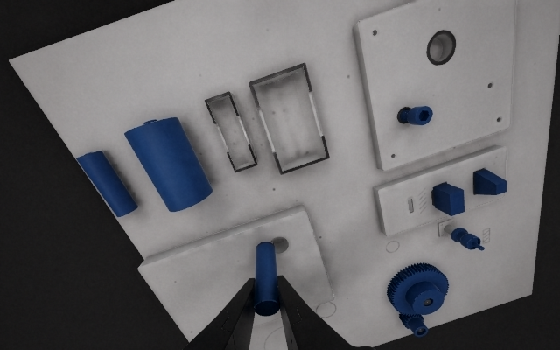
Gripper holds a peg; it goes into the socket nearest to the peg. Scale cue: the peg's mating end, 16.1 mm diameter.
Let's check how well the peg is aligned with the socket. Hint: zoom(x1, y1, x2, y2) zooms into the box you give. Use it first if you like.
zoom(200, 210, 300, 310)
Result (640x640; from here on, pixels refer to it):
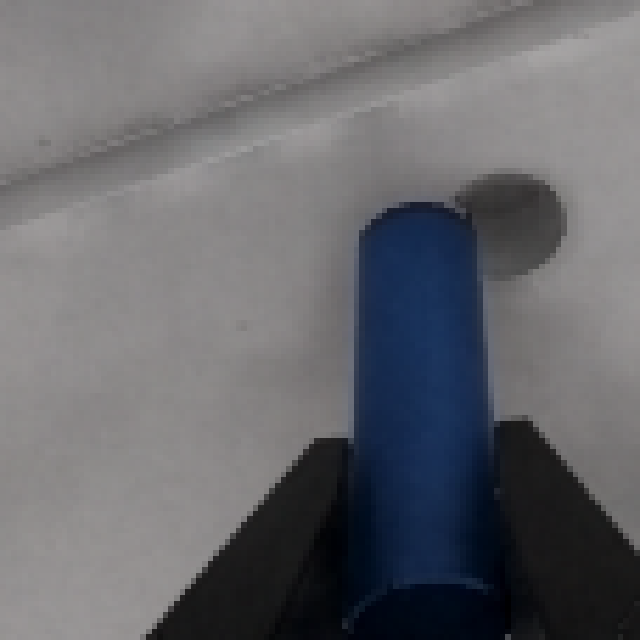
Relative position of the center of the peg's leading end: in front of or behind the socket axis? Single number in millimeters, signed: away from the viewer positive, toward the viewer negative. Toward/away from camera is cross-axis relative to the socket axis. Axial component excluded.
-1
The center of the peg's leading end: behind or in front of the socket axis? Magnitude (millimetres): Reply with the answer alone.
In front, 1 mm
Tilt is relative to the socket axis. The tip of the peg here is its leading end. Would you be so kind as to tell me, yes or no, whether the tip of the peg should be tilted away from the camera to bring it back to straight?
Yes
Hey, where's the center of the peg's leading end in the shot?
[417, 246]
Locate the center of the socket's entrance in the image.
[504, 227]
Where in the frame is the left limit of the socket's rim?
[441, 233]
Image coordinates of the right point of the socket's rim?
[566, 220]
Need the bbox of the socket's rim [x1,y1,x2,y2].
[442, 173, 565, 278]
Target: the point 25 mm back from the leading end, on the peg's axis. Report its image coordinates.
[422, 409]
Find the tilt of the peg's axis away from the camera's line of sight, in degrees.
45°
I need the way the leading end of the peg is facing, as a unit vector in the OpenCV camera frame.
[-0.09, -0.41, 0.91]
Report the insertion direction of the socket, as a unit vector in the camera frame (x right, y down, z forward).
[-0.09, -0.29, 0.95]
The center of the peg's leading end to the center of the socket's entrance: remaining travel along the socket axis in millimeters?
3 mm
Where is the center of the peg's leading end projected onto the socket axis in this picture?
[505, 241]
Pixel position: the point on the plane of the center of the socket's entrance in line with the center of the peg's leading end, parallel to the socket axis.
[417, 231]
